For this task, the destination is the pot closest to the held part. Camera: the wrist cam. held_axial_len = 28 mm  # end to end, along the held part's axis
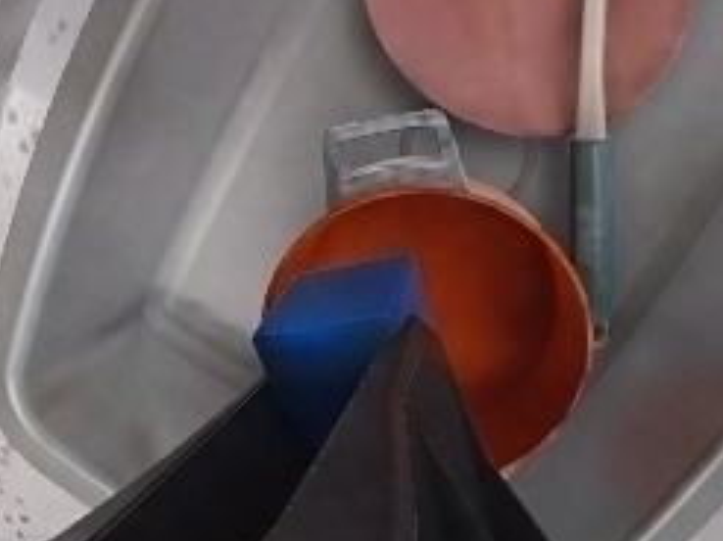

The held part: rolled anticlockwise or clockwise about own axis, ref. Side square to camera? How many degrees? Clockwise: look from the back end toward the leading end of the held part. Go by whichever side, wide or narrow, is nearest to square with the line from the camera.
Anticlockwise, 36°
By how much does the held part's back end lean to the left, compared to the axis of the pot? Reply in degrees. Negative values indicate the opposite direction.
2
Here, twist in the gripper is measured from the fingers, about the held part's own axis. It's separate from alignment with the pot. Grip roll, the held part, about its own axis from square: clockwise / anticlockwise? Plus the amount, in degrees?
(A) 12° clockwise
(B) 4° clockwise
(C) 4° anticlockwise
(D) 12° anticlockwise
A
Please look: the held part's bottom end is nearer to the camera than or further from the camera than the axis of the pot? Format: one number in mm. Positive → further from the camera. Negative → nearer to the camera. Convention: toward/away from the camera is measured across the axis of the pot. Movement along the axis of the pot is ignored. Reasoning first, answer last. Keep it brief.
Leading end at (370, 317), pot at (424, 356)
Gap along the axis ≈ 8.8 mm
Pushed straight in, it lands at (375, 303)
Its miss has a component of 40.7 px nearer to the camera
Scale that way ≈ 3.73 px/mm
Offset = 40.7 / 3.73 = 10.9 mm
So: -10.9
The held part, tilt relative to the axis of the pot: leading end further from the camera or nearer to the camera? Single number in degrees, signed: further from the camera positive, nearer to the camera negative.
-8
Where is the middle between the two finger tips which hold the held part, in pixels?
(350, 350)
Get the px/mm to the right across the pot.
4.0
